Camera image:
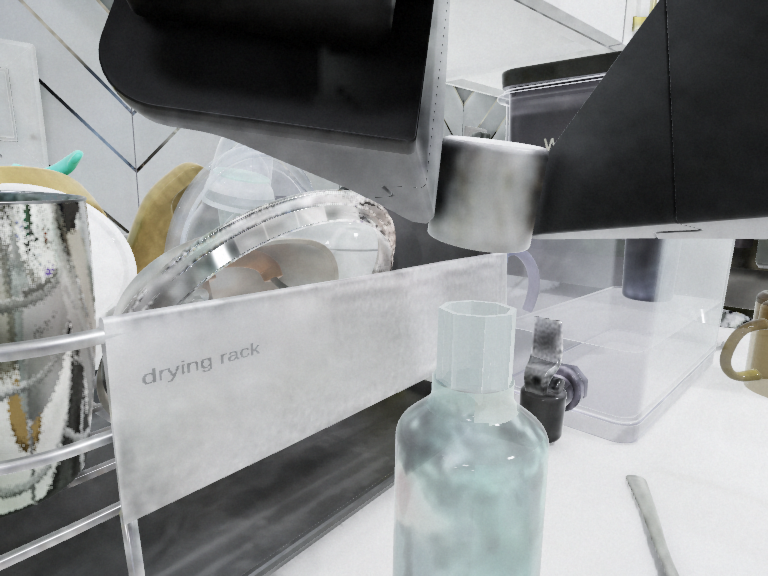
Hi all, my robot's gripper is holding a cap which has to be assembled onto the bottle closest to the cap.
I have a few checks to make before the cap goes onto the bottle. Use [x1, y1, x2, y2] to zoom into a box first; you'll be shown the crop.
[330, 140, 600, 410]
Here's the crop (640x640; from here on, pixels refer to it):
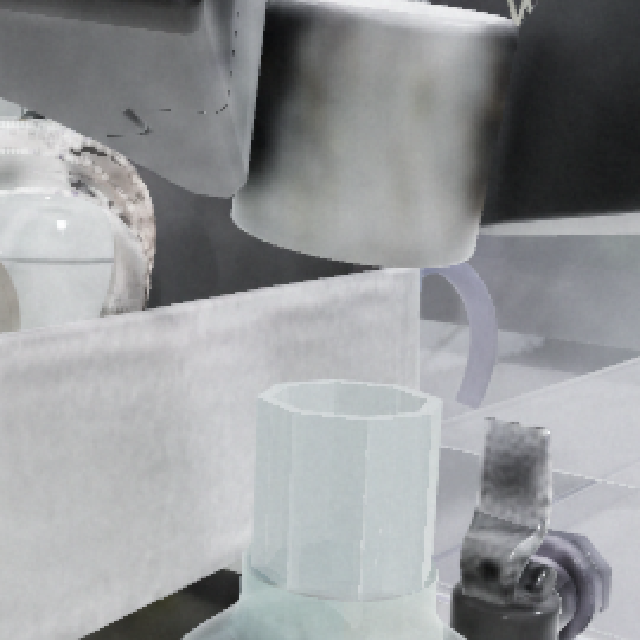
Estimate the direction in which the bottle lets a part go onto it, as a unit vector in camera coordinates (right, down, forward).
[-0.02, 0.98, 0.18]
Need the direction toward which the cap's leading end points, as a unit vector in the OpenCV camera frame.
[-0.11, 0.93, 0.35]
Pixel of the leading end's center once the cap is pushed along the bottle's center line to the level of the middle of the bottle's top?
(342, 397)
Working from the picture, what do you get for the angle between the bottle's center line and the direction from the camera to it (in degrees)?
78°
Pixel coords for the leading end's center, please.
(350, 233)
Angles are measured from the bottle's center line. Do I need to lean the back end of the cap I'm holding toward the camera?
No.
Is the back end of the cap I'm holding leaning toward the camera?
Yes.
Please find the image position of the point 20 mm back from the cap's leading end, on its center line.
(389, 17)
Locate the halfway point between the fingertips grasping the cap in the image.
(327, 175)
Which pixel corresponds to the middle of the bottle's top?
(350, 398)
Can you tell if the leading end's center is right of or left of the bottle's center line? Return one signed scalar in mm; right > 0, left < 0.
-0.8
